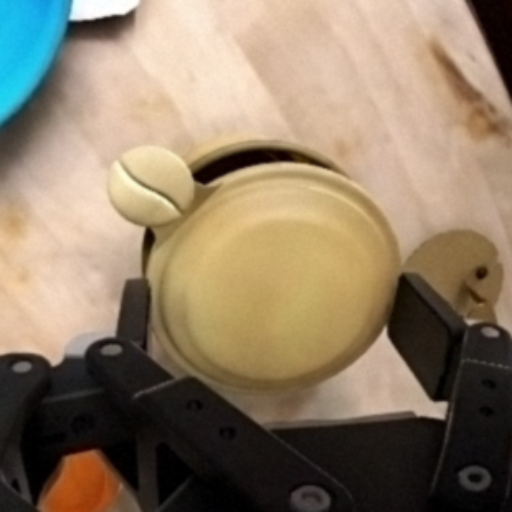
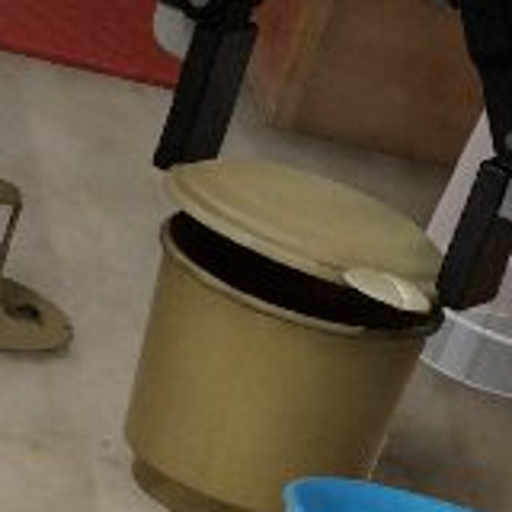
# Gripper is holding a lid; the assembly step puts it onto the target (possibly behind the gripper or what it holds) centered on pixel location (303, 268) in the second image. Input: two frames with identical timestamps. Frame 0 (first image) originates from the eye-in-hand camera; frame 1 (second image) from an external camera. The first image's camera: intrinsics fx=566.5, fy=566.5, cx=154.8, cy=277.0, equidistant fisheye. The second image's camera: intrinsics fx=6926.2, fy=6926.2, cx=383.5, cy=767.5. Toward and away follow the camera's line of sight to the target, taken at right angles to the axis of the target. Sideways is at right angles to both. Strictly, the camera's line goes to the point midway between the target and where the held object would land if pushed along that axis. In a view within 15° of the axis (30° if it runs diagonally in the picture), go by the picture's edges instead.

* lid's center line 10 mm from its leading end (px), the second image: (326, 199)
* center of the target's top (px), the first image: (264, 262)
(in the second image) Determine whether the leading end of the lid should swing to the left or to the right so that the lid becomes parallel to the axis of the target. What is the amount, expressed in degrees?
right, 3°
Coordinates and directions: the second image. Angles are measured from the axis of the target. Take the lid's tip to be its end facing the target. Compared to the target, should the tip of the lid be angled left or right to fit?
Right.
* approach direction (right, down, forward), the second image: [-0.30, 0.88, 0.36]
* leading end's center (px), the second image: (311, 238)
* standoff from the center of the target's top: 5.7 mm
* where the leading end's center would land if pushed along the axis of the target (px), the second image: (304, 260)
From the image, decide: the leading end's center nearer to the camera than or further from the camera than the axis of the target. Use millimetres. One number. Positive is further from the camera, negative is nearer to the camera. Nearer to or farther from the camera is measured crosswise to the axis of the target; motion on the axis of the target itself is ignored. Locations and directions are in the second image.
6.5
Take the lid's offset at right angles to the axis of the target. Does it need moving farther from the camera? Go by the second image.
No.
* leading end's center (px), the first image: (276, 289)
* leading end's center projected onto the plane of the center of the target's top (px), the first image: (272, 281)
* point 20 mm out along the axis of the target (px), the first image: (278, 291)
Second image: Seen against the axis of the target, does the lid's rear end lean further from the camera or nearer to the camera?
further
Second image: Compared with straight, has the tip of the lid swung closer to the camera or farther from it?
closer
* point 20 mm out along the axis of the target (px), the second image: (328, 190)
